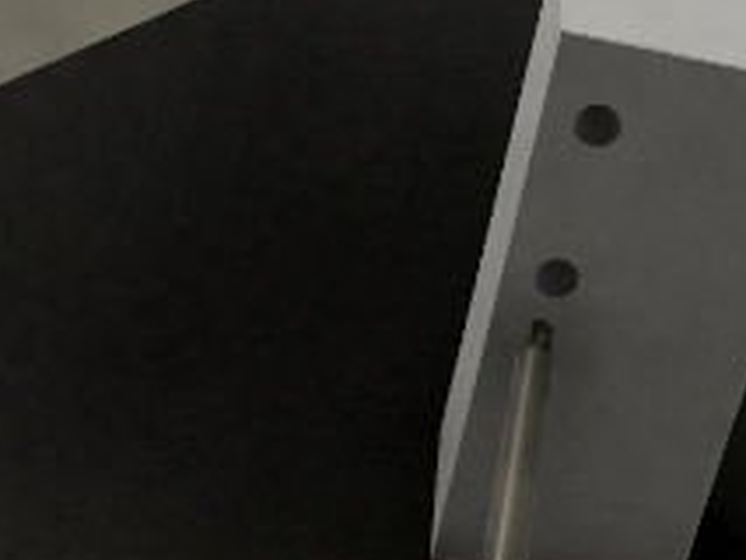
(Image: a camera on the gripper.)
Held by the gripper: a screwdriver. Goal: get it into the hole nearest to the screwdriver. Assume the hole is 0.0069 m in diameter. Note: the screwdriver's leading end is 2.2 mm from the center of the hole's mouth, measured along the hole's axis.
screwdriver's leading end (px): (540, 321)
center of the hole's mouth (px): (557, 278)
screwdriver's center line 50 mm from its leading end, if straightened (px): (541, 532)
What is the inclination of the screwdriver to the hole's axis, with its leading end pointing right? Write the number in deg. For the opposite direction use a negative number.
4
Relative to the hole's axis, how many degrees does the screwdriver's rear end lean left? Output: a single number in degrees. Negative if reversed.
4
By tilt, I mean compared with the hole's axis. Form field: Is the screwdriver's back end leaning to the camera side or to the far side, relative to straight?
The back end leans 5° to the camera side.
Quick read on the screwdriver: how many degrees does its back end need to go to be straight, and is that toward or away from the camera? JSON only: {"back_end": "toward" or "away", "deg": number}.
{"back_end": "away", "deg": 5}
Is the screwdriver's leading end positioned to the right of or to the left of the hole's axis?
left
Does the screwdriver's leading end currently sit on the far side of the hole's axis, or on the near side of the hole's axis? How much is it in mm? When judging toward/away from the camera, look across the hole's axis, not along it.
far side, 6.3 mm
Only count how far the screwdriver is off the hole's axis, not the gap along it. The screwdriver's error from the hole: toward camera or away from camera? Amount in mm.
Away from camera, 6.3 mm.
